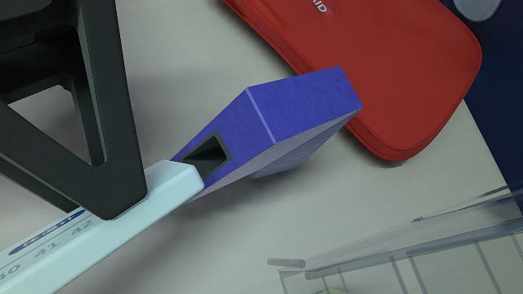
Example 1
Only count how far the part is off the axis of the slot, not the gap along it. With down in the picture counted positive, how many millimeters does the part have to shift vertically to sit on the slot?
-1.5 mm
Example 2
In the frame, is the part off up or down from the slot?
down
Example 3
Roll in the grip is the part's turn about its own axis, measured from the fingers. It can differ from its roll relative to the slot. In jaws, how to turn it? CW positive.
-18°
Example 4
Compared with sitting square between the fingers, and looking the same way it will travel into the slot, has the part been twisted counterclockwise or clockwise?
clockwise
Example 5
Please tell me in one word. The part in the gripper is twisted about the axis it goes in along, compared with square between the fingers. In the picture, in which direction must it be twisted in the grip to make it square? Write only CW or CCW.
CCW
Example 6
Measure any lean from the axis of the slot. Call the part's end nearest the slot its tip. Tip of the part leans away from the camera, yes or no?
No
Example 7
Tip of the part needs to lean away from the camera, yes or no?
Yes
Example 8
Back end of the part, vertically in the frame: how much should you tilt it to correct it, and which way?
10°, up
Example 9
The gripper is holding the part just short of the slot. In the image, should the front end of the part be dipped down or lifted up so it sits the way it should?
down
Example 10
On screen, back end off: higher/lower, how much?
Lower, 10°
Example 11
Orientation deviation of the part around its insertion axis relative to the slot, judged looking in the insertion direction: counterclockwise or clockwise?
clockwise
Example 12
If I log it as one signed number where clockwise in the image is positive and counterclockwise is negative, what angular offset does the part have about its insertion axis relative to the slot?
22°
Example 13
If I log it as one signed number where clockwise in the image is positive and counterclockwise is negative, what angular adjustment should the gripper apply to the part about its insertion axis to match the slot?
-22°
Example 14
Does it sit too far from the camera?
No.
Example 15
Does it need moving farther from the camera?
Yes.
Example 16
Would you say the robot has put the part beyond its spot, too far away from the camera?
No
